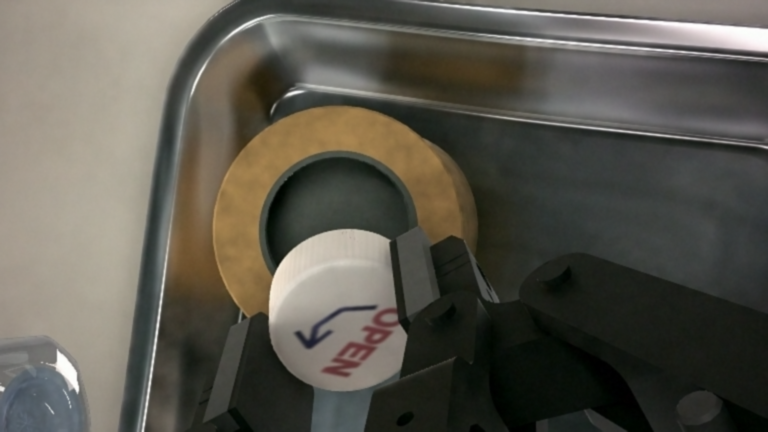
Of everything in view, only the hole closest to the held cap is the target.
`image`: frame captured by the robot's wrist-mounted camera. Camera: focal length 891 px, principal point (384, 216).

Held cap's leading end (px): (345, 296)
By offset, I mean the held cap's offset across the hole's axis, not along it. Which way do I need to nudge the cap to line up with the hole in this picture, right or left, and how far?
Left, 1.0 mm
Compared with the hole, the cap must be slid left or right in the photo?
Left
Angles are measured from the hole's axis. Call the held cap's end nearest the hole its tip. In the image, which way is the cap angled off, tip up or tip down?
Tip up
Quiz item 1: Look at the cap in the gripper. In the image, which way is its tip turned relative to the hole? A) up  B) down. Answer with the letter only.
A
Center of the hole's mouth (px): (339, 231)
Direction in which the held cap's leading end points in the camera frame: [-0.09, -0.45, 0.89]
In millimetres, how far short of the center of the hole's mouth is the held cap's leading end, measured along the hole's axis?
Can't tell exactly from nearly end-on: about 13 to 35 mm. A side view would help.
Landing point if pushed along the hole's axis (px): (343, 286)
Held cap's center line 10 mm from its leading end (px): (348, 323)
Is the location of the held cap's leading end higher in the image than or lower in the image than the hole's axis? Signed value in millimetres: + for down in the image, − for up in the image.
12.7
